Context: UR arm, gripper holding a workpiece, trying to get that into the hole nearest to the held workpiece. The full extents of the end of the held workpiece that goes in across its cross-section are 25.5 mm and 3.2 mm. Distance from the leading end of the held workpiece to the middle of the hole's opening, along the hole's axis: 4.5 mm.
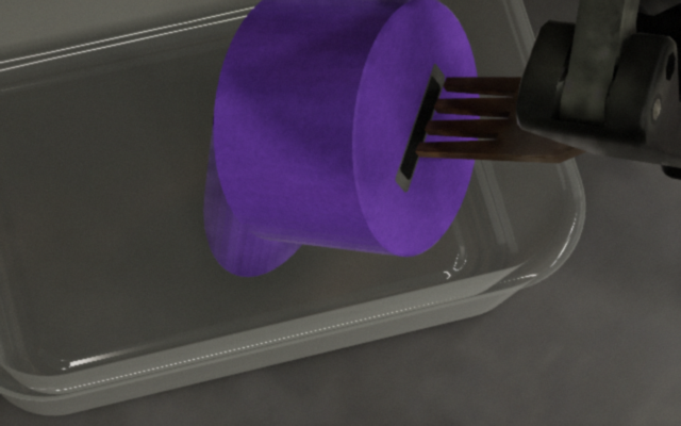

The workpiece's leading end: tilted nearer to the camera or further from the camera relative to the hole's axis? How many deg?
Further, 5°
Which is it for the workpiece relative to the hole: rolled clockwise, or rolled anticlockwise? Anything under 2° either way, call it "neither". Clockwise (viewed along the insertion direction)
Clockwise
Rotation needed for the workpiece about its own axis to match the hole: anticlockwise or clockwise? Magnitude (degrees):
Anticlockwise, 7°
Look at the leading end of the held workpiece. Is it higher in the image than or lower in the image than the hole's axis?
Higher
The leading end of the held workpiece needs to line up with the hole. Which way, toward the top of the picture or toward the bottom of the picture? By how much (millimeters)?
Down, 3.2 mm
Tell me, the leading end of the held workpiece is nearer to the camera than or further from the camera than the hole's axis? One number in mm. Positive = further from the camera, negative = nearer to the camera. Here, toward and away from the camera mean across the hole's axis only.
-2.5
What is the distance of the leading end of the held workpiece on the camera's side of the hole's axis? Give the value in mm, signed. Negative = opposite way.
2.5
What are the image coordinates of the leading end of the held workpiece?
(432, 116)
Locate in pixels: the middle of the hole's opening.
(420, 128)
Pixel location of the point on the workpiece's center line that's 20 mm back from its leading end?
(497, 118)
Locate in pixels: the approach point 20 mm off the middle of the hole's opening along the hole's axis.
(488, 133)
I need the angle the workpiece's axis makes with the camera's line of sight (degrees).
56°
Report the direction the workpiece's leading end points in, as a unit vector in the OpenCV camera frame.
[-0.81, -0.05, 0.59]
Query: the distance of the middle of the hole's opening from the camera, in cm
56.1 cm
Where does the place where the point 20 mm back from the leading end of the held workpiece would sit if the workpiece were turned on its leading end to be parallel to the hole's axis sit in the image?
(500, 122)
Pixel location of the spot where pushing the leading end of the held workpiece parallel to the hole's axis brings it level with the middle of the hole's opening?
(417, 115)
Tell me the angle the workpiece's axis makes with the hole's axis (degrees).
6°
